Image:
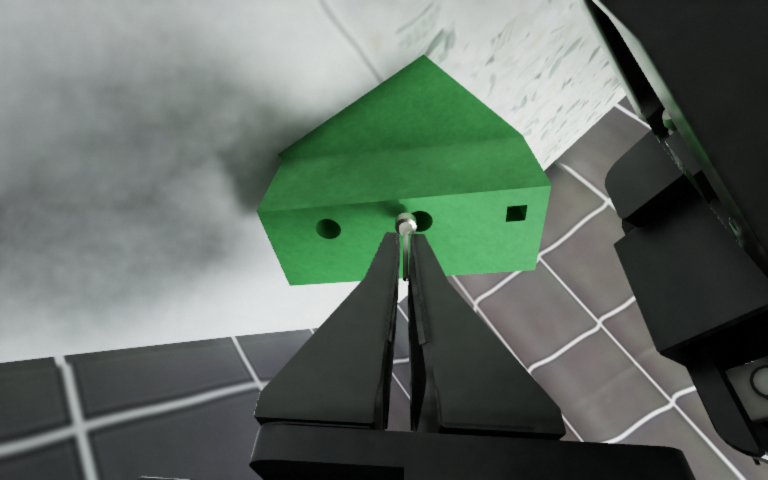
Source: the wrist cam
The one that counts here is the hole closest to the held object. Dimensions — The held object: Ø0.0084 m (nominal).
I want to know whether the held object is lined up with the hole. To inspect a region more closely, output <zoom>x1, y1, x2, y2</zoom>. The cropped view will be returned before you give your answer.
<zoom>360, 170, 470, 280</zoom>
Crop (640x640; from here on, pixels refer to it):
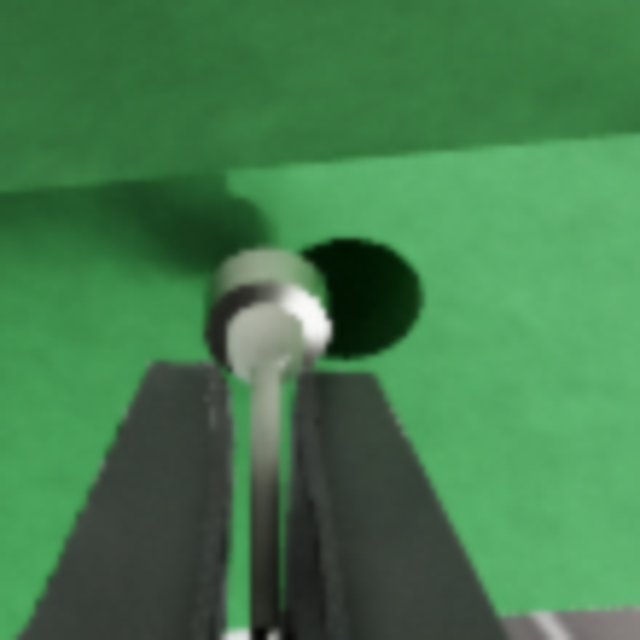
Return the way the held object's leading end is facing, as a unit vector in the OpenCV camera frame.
[0.05, -0.61, 0.79]
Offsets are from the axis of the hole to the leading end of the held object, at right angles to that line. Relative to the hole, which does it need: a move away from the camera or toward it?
away
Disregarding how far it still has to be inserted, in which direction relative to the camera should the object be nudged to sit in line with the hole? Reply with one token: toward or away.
away
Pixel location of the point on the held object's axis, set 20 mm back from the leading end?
[266, 484]
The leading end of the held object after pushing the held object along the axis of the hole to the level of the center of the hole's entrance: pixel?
[265, 252]
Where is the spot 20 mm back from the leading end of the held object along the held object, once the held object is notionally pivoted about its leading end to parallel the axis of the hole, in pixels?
[268, 496]
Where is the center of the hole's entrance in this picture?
[345, 300]
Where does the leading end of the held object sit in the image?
[266, 298]
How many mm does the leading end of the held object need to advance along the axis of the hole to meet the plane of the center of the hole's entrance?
5.4 mm
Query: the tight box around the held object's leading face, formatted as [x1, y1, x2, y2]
[205, 248, 326, 347]
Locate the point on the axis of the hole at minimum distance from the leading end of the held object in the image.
[348, 347]
